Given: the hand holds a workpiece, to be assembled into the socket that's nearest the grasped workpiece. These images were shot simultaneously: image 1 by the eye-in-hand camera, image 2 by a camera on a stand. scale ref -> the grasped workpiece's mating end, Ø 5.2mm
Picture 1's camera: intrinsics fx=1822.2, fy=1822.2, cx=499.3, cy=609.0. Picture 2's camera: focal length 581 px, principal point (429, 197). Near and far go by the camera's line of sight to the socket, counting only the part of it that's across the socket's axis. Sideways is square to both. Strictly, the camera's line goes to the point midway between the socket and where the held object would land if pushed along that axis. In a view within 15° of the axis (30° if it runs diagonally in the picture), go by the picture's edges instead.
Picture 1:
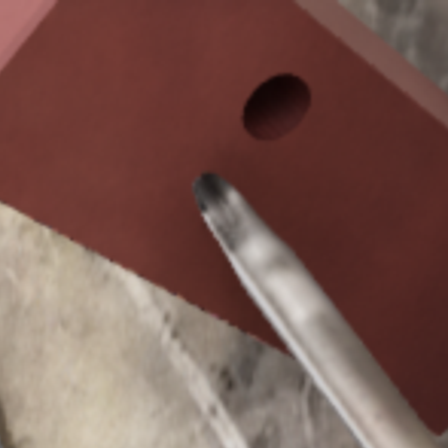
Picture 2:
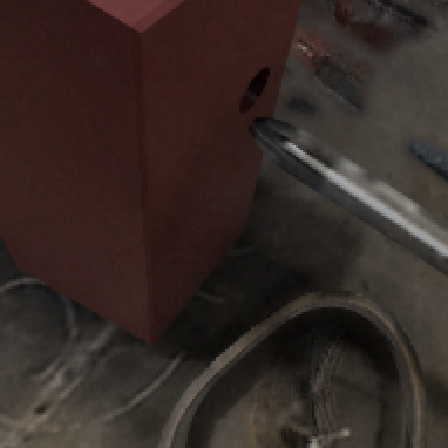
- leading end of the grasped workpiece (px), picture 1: (201, 177)
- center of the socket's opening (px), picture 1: (276, 107)
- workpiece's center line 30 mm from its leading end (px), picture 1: (363, 400)
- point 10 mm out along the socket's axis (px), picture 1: (330, 170)
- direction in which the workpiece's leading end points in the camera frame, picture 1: [-0.52, -0.72, 0.47]
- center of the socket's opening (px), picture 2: (254, 90)
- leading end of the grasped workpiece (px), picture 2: (250, 121)
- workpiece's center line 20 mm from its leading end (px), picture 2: (395, 216)
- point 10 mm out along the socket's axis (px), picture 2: (319, 131)
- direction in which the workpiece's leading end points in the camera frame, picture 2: [-0.83, -0.55, -0.05]
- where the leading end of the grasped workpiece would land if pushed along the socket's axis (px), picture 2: (219, 102)
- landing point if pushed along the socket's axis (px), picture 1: (179, 151)

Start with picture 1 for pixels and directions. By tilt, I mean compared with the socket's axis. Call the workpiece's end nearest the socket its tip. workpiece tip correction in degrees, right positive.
-2

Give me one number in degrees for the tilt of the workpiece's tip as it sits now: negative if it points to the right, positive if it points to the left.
-2°

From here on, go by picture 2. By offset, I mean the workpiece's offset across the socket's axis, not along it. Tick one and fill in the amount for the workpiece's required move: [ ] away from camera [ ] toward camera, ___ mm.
Away from camera, 9.4 mm

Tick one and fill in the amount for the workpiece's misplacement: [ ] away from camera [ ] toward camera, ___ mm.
Toward camera, 9.4 mm

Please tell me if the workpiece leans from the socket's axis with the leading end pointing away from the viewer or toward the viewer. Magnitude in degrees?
away, 1°

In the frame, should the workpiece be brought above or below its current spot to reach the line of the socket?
Above

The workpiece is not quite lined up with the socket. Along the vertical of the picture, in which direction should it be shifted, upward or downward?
Upward
